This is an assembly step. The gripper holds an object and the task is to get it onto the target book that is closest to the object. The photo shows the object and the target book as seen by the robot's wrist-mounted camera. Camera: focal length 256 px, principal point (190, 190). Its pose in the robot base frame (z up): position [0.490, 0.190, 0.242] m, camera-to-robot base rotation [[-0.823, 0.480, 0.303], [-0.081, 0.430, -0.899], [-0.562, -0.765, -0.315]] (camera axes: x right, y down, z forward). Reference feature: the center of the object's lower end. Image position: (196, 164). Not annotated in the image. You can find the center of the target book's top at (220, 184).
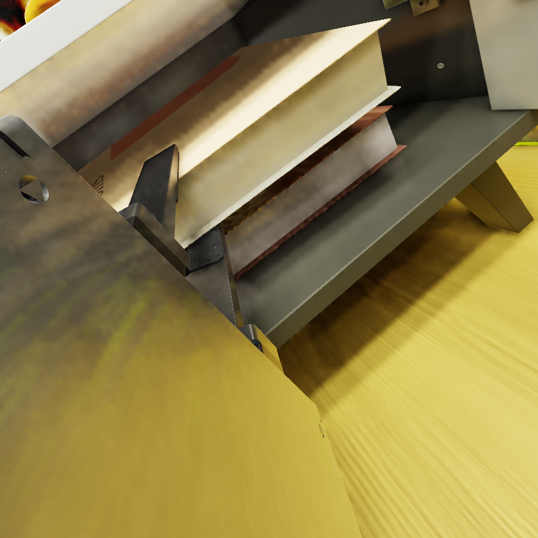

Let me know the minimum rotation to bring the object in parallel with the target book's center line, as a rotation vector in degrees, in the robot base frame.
[10, 2, 0]
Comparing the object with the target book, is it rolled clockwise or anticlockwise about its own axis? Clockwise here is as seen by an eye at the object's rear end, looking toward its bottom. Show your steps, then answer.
Across its bottom, its midline runs from (89, 244) to (305, 83)
Matched to the target book, that would run from (89, 249) to (300, 82)
So it's rolled about 3° clockwise
So: clockwise
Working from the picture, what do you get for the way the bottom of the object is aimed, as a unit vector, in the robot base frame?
[0.04, -0.18, -0.98]
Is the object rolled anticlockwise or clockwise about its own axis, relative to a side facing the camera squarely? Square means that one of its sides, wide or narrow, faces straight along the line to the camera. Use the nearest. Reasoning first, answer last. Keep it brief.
Across its bottom, its midline runs from (89, 244) to (305, 83)
Square to the camera, that would run from (90, 239) to (311, 83)
So it's rolled about 4° anticlockwise
So: anticlockwise
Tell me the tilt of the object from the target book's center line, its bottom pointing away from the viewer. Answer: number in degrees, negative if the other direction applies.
11
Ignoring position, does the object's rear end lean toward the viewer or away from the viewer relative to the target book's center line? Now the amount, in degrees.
toward, 11°
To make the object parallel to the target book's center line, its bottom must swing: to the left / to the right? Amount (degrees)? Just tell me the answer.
0°
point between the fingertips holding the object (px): (183, 184)
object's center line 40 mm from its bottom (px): (171, 128)
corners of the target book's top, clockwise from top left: (121, 230), (275, 114), (393, 104), (113, 319)
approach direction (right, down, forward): [0.56, 0.77, 0.32]
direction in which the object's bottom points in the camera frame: [0.53, 0.69, 0.49]
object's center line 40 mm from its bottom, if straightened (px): (170, 126)
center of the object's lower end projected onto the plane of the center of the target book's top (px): (221, 200)
